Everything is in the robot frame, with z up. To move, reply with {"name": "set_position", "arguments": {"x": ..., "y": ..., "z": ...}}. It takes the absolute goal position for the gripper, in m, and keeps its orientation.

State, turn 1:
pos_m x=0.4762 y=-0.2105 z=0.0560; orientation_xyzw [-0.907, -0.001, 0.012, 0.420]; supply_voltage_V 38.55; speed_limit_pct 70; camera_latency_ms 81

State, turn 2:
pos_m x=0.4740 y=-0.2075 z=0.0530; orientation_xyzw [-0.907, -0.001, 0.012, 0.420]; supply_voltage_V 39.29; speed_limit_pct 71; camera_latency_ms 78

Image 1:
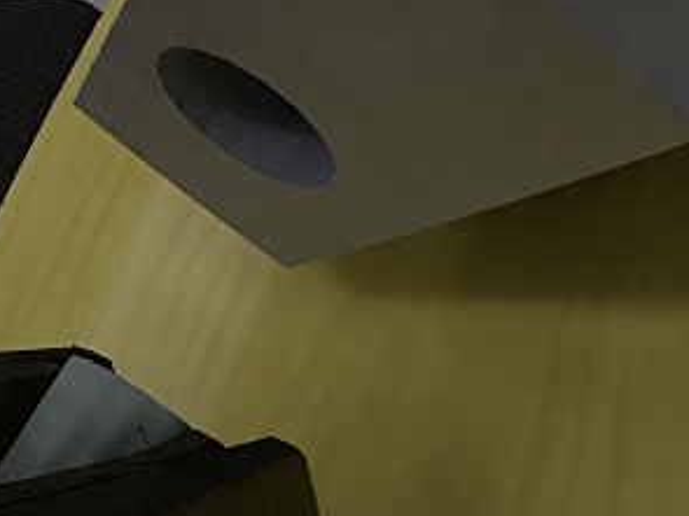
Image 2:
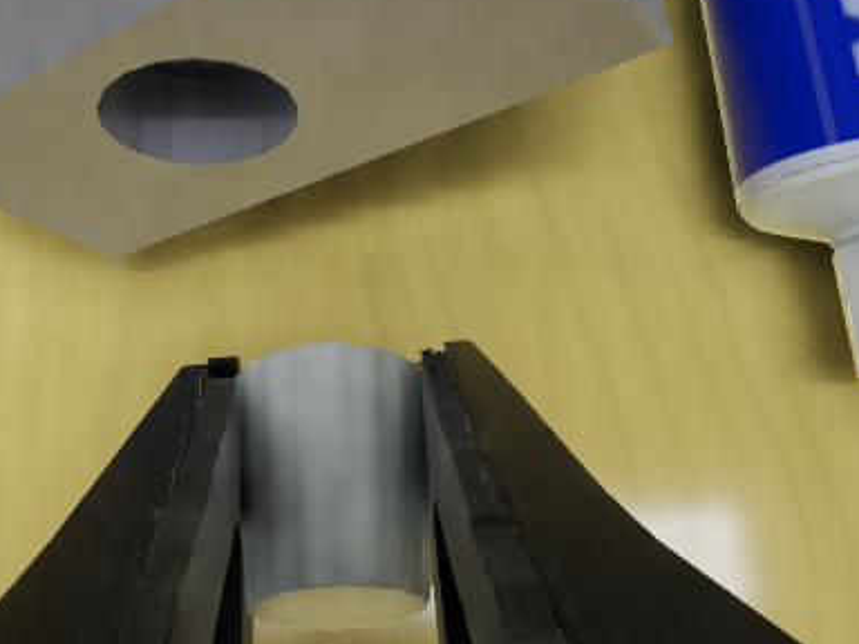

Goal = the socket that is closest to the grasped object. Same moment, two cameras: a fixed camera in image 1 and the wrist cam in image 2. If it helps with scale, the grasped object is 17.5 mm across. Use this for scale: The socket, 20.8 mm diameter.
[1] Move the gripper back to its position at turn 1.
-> {"name": "set_position", "arguments": {"x": 0.4762, "y": -0.2105, "z": 0.0560}}

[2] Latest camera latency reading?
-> 78 ms
